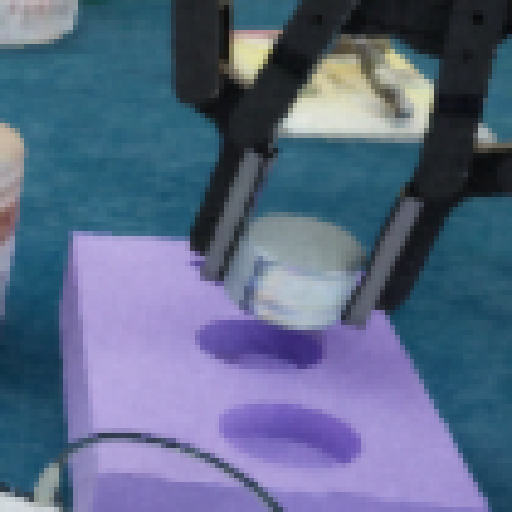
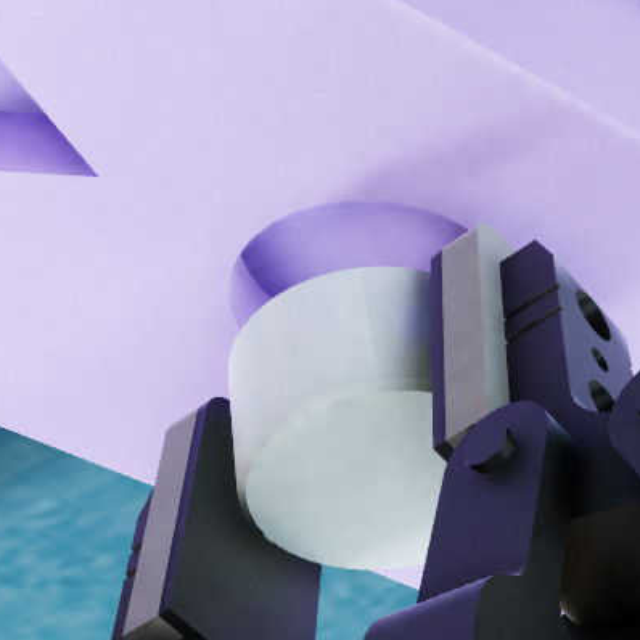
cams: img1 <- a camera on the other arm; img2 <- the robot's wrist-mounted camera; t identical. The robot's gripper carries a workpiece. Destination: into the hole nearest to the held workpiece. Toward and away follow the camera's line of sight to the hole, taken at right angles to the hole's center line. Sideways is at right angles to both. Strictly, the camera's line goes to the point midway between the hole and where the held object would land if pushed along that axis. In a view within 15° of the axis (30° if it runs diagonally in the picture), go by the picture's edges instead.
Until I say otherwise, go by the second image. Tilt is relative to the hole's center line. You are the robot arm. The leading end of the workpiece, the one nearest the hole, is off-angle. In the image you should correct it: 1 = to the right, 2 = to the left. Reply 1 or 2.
1
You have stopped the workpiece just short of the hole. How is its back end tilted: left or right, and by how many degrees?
Right, 9°
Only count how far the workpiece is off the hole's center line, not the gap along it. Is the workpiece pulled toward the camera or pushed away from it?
pulled
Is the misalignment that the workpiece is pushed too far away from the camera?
No
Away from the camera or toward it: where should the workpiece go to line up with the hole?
Away from it
